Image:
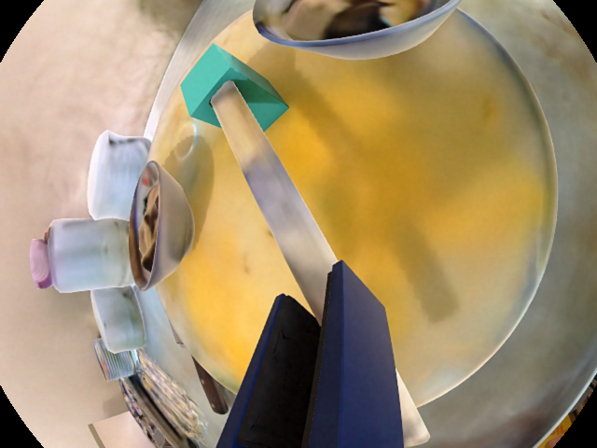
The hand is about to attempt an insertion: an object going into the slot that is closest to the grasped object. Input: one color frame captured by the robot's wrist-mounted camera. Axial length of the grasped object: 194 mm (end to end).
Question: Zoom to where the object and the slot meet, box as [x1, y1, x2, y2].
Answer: [150, 40, 280, 170]
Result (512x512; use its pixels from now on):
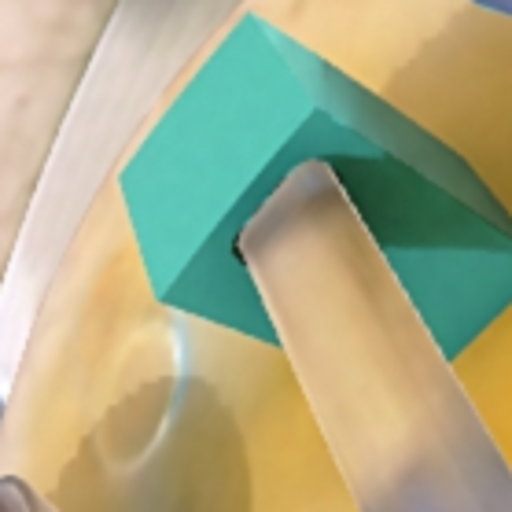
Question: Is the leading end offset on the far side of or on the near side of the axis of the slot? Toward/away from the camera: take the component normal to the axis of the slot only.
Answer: Near side
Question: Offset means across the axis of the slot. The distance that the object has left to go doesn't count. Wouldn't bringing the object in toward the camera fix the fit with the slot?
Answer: No
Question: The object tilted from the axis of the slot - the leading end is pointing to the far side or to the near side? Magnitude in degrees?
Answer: 0 deg
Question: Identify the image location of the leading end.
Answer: (284, 208)
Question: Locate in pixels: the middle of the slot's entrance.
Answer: (285, 214)
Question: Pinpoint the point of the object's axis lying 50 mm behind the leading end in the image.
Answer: (407, 443)
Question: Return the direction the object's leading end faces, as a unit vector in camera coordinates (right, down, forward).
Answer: [-0.46, -0.84, 0.28]
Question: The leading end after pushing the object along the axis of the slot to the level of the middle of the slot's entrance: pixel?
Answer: (281, 201)
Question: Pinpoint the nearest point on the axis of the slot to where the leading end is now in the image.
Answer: (289, 221)
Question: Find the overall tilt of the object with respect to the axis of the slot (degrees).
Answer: 1 deg
